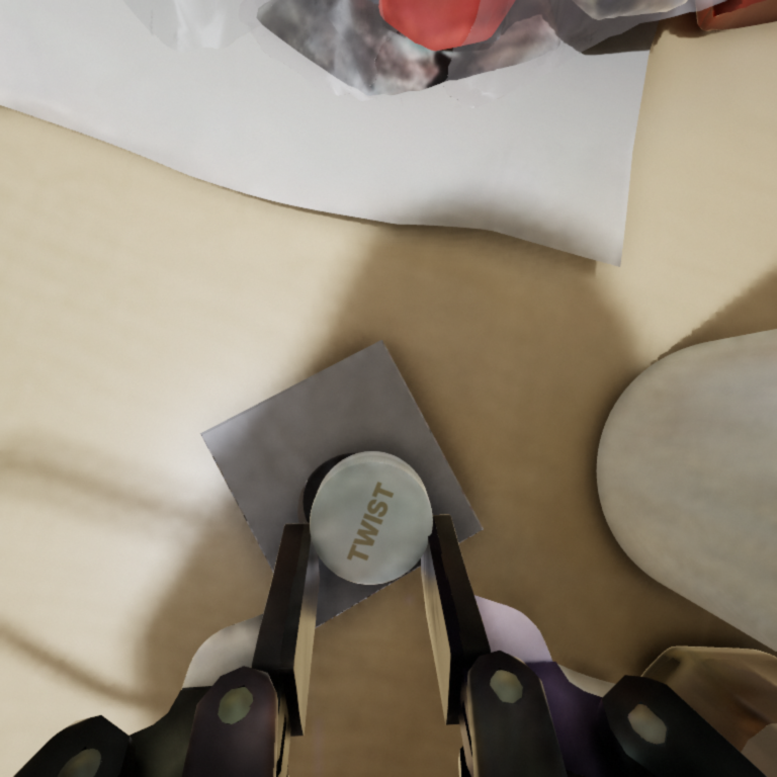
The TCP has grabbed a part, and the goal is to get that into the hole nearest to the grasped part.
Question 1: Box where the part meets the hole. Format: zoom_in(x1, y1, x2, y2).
zoom_in(260, 340, 540, 620)
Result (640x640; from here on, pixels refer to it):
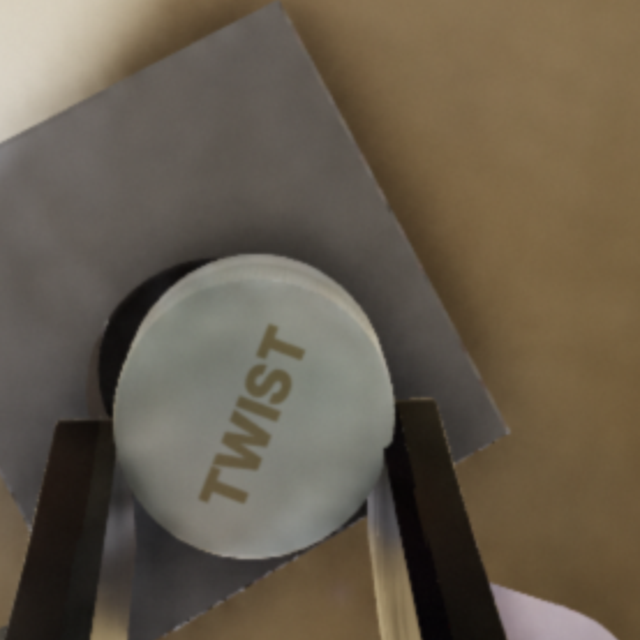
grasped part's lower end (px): x=255, y=378
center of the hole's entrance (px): x=216, y=385
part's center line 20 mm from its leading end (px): x=252, y=416
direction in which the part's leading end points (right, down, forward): [-0.03, 0.09, 1.00]
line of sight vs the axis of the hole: 13°
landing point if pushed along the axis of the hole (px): x=254, y=374
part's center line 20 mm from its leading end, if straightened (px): x=263, y=421
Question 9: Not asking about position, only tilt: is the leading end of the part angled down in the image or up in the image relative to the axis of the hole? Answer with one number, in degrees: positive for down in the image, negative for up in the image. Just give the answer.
1
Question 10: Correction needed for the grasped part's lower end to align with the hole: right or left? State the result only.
left
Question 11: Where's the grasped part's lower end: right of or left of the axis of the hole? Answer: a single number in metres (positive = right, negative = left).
0.005
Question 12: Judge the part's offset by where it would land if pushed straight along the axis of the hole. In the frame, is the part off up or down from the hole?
up
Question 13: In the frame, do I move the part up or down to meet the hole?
down
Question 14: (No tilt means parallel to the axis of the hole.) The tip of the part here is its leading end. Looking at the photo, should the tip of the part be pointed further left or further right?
It should be pointed further left.
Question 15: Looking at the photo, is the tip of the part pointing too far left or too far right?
It's pointing too far right.
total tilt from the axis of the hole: 4°
